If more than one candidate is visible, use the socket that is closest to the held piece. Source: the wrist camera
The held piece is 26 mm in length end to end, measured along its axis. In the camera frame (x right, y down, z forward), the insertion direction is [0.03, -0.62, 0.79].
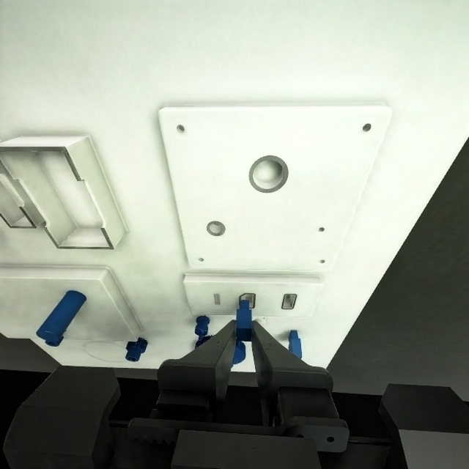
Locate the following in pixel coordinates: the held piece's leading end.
(244, 305)
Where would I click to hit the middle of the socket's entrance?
(247, 301)
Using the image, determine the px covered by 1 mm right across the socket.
1.1
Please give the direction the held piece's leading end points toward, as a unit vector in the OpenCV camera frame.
[0.05, -0.63, 0.77]
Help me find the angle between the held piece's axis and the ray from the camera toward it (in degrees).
57
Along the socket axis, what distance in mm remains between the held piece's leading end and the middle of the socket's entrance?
5.5 mm
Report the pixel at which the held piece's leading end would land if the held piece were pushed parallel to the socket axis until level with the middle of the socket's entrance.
(244, 299)
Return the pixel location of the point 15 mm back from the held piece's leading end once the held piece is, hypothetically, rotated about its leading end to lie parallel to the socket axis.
(244, 321)
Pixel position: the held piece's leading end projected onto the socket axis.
(247, 306)
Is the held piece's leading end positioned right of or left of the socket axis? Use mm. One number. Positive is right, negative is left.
-2.4
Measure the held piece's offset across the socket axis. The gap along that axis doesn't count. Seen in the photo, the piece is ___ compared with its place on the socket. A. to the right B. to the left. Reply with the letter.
B
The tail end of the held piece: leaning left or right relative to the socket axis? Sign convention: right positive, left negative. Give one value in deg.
-1
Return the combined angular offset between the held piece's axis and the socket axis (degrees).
2
